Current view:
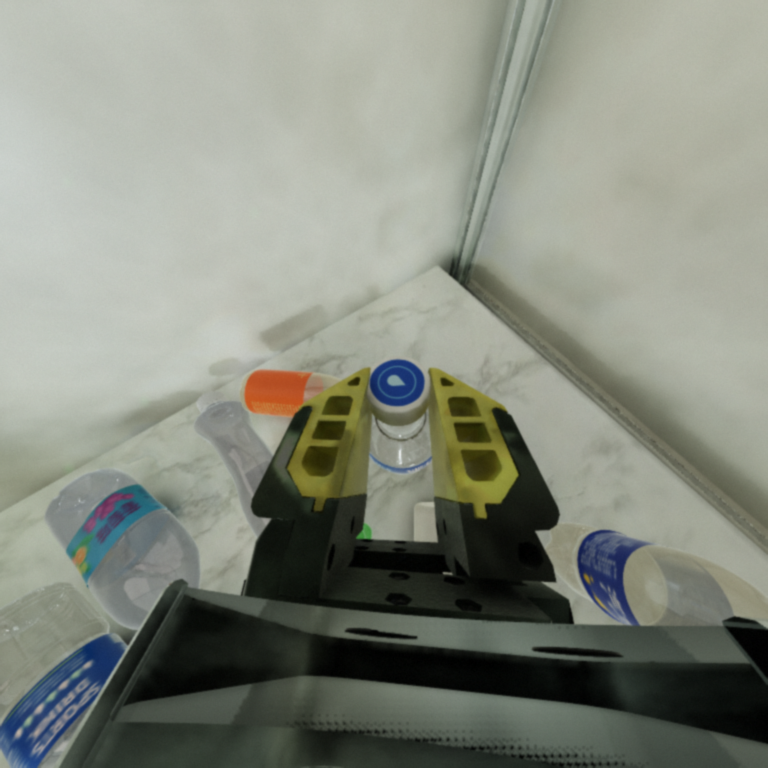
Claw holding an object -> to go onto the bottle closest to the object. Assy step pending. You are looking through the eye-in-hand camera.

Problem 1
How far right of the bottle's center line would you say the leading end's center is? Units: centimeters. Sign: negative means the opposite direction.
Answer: 0.0

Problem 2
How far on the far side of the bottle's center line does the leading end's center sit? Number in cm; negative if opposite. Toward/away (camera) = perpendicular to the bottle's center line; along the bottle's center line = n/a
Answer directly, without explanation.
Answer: 0.3

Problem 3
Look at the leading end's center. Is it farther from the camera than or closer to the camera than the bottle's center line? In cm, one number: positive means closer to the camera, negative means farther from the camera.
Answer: -0.3

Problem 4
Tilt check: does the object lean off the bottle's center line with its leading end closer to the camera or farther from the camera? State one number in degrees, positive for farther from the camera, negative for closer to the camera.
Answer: -8

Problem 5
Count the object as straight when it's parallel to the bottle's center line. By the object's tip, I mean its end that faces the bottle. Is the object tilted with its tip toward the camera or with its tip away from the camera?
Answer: It's tilted 8° with its tip toward the camera.

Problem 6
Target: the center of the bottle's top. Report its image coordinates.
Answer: [399, 408]

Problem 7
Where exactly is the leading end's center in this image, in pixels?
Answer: [398, 397]

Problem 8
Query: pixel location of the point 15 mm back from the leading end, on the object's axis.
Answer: [396, 381]

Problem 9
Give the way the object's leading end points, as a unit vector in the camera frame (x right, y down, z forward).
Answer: [0.09, 0.51, 0.86]

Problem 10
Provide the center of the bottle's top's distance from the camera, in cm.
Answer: 12.2 cm

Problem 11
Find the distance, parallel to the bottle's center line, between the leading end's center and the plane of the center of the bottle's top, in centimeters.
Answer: 1.0 cm

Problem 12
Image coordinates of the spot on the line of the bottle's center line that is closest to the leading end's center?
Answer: [399, 402]

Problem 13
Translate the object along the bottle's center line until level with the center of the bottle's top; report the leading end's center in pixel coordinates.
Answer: [398, 403]

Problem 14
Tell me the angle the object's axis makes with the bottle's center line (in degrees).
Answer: 8°
